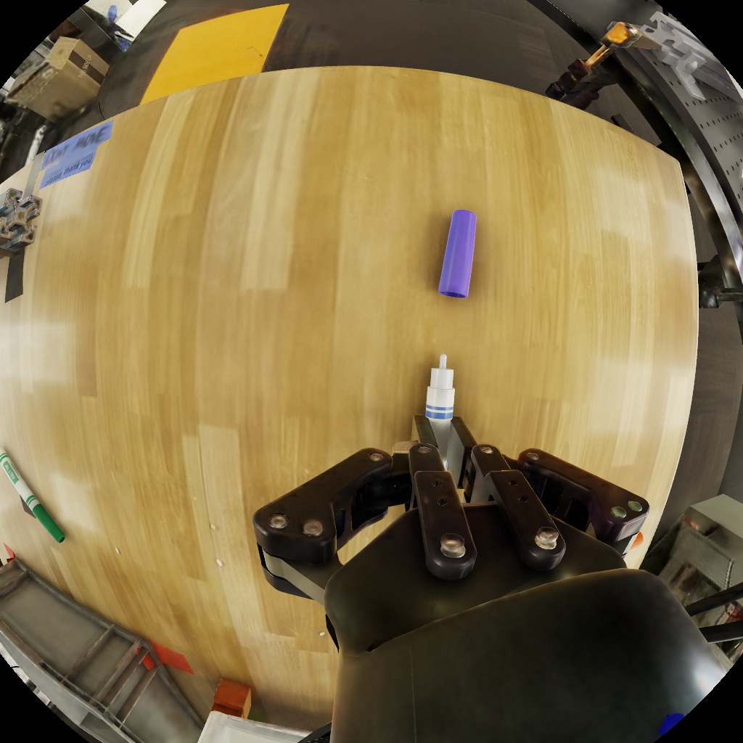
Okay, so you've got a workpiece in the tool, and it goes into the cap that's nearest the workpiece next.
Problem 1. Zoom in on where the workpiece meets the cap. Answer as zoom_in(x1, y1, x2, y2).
zoom_in(370, 240, 550, 420)
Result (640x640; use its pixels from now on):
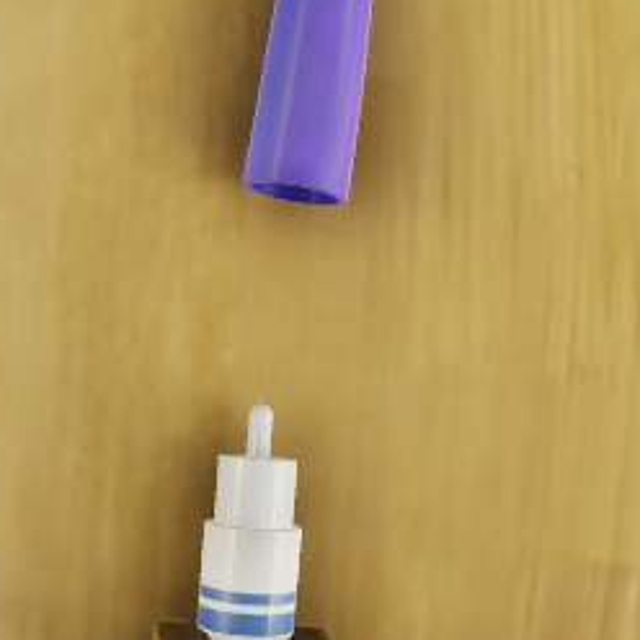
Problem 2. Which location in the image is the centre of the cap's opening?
(294, 193)
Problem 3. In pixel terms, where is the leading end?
(261, 403)
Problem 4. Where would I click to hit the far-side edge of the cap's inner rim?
(293, 201)
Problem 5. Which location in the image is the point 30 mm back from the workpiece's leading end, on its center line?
(246, 611)
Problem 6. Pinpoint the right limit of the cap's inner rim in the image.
(339, 202)
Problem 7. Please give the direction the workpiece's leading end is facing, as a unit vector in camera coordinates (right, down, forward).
[0.05, -1.00, -0.08]
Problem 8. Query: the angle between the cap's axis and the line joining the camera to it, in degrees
80°
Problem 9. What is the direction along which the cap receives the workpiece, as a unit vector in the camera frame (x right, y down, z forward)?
[0.18, -0.98, -0.11]
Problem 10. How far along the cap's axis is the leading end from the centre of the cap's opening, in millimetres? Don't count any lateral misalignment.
30.2 mm
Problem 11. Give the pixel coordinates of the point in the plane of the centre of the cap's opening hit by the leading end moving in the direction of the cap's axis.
(298, 197)
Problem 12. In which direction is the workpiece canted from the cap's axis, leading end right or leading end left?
Left
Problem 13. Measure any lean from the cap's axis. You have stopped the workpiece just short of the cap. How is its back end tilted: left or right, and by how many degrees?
Right, 8°
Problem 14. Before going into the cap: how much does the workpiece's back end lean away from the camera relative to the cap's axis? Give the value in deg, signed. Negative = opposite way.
0
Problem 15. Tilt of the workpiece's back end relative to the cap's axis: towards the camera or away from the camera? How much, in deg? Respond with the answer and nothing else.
0°
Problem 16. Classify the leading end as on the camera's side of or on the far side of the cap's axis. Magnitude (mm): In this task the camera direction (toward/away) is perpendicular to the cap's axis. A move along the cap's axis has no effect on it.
Far side, 2.9 mm
